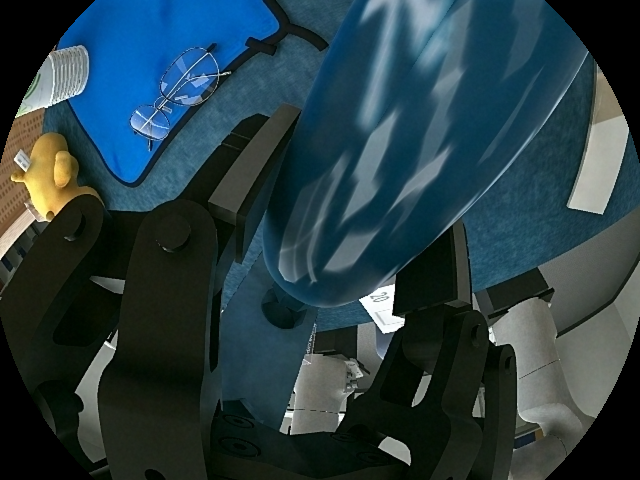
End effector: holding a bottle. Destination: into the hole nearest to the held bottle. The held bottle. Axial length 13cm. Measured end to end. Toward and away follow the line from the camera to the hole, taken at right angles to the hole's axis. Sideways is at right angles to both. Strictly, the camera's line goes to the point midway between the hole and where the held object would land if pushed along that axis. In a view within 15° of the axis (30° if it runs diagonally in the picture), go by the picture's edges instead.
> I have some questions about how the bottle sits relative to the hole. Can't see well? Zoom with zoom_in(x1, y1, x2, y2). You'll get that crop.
zoom_in(220, 90, 490, 360)
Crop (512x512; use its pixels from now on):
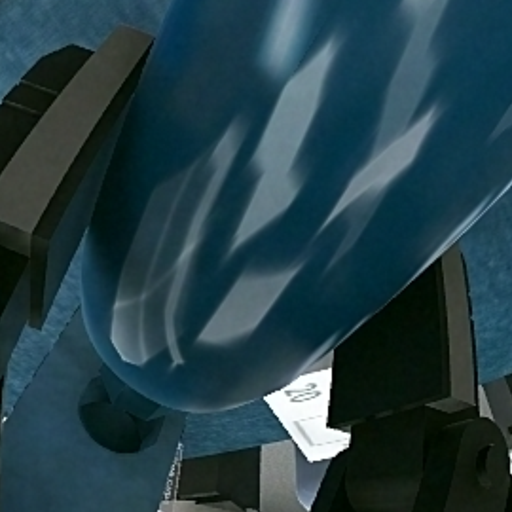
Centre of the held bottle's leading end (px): (144, 377)
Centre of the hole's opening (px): (122, 411)
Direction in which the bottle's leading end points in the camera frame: [-0.37, 0.58, 0.72]
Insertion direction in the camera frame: [-0.43, 0.65, 0.62]
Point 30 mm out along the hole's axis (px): (170, 345)
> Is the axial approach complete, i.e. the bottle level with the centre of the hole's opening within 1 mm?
No
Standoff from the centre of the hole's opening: 12.2 mm
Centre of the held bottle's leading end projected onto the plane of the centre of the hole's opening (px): (127, 401)
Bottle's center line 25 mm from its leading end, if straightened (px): (191, 312)
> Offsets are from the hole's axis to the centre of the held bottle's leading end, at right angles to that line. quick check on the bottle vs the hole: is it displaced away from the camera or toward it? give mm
away from the camera, 3.5 mm
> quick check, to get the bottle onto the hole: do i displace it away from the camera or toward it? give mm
toward the camera, 3.5 mm
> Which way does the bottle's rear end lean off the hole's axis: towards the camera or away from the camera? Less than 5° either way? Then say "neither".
Towards
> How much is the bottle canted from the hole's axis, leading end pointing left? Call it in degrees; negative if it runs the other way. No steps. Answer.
0
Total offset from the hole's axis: 3.5 mm
